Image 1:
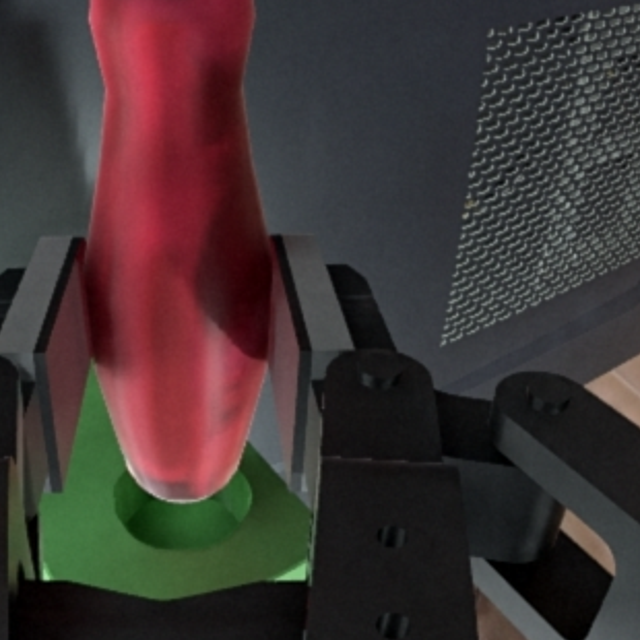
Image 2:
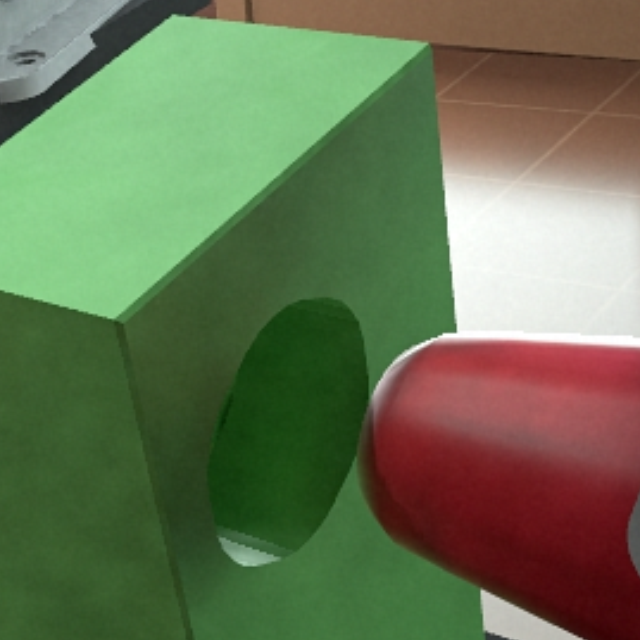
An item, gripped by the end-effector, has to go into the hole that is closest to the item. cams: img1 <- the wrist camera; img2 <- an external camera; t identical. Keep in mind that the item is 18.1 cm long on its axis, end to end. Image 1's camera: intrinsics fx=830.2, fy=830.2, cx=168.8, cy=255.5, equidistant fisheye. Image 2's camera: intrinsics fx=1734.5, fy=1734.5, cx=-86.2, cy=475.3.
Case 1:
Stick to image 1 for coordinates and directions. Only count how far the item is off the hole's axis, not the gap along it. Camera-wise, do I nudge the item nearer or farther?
farther

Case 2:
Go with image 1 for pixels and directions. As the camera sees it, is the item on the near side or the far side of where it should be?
the near side

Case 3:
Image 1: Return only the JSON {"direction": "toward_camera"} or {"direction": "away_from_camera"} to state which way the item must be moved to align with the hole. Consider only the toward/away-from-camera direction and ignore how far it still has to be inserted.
{"direction": "away_from_camera"}
